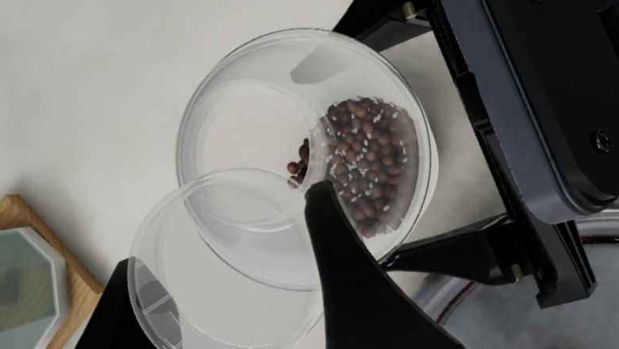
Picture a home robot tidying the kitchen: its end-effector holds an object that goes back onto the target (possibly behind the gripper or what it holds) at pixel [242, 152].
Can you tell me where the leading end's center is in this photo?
[245, 259]

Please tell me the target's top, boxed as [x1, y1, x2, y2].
[176, 79, 313, 225]

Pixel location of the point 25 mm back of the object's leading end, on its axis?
[217, 279]

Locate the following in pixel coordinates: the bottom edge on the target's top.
[250, 226]

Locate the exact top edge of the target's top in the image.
[235, 79]

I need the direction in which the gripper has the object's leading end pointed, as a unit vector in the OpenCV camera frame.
[0.22, 0.01, 0.98]

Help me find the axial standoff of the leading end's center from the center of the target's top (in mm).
15.7 mm

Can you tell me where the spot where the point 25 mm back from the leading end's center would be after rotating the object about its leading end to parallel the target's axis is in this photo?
[206, 271]

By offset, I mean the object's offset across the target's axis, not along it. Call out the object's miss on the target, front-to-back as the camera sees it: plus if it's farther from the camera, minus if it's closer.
-3.4 mm

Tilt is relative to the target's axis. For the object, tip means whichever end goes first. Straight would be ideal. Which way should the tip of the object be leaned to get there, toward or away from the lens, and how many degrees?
Toward the lens, 5.2°

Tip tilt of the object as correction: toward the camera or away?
As correction, the tip should be tilted 5.2° toward the camera.

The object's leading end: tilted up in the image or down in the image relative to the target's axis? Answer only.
Up

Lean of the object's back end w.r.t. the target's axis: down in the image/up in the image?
Down
